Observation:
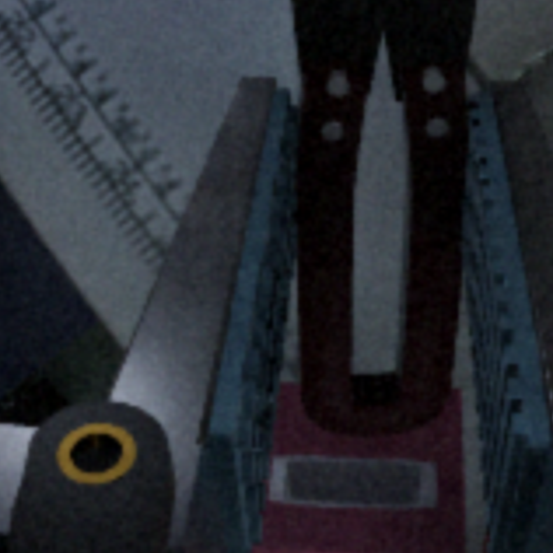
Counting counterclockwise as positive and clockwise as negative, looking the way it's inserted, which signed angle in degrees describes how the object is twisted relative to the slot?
6.9°

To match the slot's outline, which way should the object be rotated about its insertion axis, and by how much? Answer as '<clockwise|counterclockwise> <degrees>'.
clockwise 6.9

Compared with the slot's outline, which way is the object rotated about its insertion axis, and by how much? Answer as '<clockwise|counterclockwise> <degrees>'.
counterclockwise 6.9

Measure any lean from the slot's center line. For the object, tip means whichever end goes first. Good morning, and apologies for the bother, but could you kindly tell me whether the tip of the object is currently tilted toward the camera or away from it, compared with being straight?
Toward

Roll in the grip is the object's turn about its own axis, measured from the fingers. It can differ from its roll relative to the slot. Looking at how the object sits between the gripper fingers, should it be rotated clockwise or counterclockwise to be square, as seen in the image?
Clockwise

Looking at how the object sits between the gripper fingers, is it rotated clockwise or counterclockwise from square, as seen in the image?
Counterclockwise

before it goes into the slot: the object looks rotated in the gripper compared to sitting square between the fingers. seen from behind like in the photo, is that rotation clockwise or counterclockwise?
counterclockwise

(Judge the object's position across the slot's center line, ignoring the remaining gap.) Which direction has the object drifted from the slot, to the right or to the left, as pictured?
It has drifted to the right.

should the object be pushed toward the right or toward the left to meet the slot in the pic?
toward the left

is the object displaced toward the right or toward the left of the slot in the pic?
toward the right
